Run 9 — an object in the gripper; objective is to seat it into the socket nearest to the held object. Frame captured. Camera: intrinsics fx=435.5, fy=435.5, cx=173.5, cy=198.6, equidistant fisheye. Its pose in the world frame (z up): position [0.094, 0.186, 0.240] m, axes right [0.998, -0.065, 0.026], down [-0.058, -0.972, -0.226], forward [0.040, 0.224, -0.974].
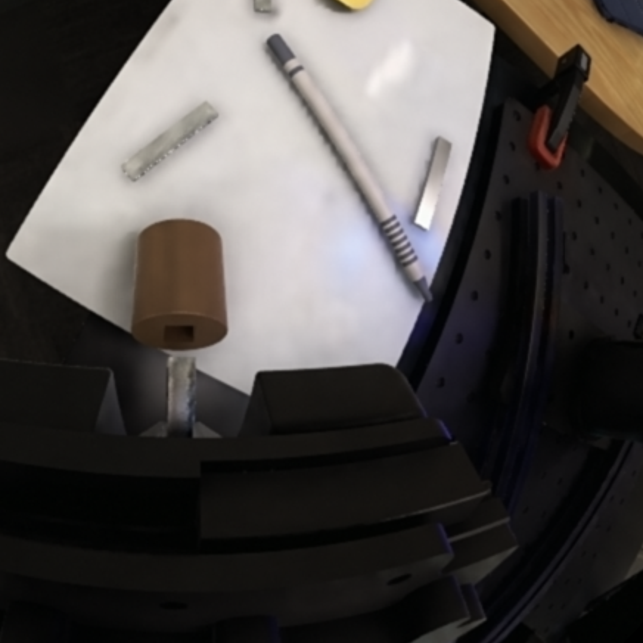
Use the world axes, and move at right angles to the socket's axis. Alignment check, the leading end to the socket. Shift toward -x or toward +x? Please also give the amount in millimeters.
-x, 0.6 mm

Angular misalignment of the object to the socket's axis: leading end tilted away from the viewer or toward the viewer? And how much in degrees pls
Toward, 16°

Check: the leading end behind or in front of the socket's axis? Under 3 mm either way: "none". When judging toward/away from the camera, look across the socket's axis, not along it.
none

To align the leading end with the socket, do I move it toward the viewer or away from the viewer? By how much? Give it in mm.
Toward, 1.7 mm

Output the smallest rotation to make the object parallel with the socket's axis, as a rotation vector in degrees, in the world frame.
[-16, 2, 0]

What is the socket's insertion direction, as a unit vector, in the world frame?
[0.07, 0.88, -0.46]

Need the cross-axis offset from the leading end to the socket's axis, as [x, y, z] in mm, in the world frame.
[-0.6, 0.8, 1.4]

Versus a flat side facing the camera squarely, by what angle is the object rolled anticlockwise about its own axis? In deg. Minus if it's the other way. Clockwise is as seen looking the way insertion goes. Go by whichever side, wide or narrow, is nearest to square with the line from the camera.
-3

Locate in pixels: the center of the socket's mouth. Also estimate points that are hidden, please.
(179, 333)

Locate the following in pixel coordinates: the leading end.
(181, 357)

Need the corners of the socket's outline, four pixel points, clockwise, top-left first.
(164, 325), (197, 325), (193, 341), (163, 341)

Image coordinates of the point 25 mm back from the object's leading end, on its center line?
(179, 422)

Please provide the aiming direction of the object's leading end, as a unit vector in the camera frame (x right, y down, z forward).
[0.02, -0.91, 0.41]

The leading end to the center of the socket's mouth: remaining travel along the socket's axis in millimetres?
9.1 mm

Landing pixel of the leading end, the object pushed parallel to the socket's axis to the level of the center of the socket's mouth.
(181, 335)
